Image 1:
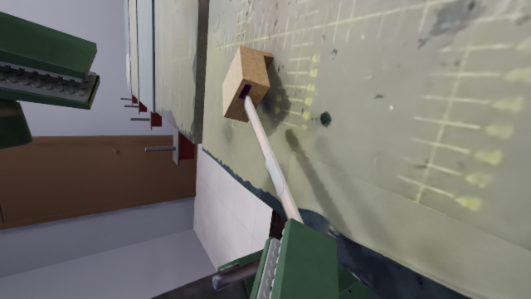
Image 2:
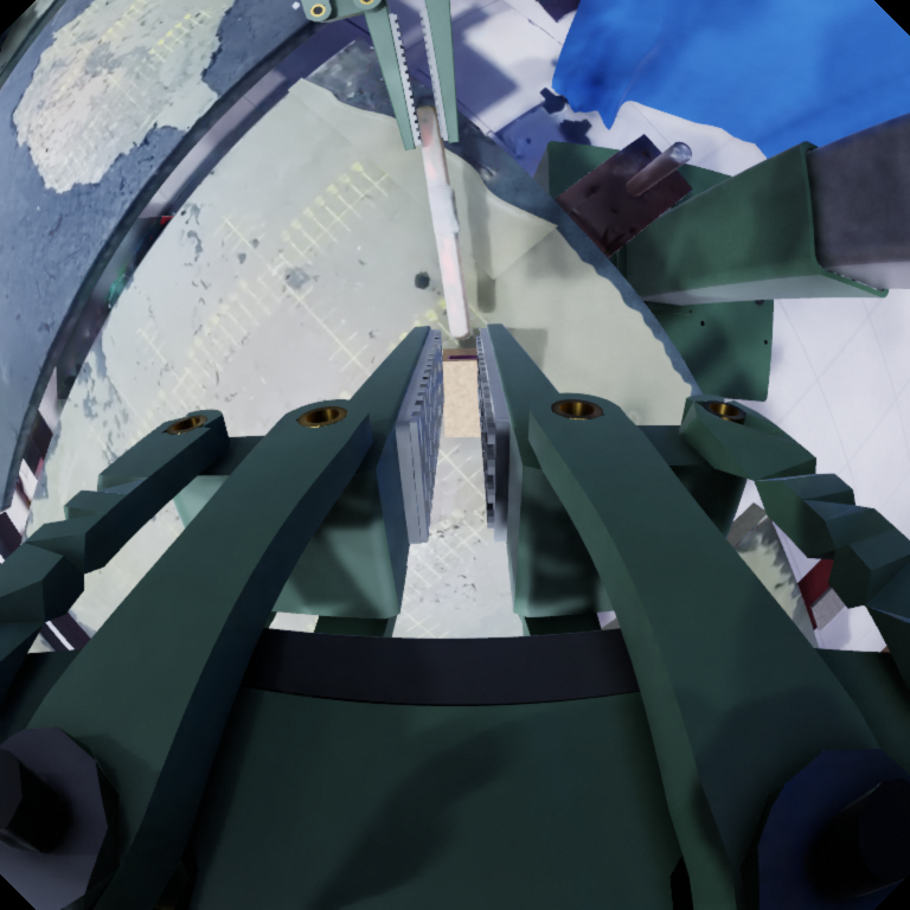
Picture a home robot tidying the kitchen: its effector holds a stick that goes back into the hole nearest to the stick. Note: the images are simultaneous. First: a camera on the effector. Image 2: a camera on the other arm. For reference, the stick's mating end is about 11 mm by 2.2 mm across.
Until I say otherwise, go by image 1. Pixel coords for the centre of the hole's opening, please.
(244,91)
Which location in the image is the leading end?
(245,99)
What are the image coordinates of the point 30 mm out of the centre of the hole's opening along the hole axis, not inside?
(248,120)
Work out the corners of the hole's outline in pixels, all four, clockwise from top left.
(245,84), (251,86), (244,99), (238,97)
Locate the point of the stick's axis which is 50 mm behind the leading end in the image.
(267,151)
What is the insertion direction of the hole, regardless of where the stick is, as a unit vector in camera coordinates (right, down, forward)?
[-0.13, -0.82, 0.56]
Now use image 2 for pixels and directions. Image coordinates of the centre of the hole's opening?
(463,357)
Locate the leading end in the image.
(462,340)
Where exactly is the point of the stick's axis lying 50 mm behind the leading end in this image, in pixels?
(447,241)
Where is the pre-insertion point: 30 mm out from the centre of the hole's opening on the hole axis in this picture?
(461,299)
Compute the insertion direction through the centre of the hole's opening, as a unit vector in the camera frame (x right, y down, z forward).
[0.04, 0.86, 0.52]
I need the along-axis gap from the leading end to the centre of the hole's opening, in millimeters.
9.2 mm
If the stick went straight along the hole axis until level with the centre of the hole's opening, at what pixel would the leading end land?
(463,357)
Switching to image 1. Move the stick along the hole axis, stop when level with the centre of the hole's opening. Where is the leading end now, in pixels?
(245,91)
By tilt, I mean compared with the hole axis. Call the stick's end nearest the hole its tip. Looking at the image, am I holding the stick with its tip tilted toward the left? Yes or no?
Yes
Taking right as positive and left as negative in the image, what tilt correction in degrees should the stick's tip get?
11°
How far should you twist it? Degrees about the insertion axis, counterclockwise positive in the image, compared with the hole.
-12
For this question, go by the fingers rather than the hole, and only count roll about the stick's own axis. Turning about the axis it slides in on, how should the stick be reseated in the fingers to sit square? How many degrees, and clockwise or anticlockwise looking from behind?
11 degrees clockwise
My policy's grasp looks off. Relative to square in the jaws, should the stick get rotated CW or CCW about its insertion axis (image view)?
CW
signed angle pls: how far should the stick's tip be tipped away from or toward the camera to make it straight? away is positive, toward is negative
-2°
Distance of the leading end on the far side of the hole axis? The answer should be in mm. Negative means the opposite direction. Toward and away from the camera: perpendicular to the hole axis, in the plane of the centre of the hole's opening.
-0.3
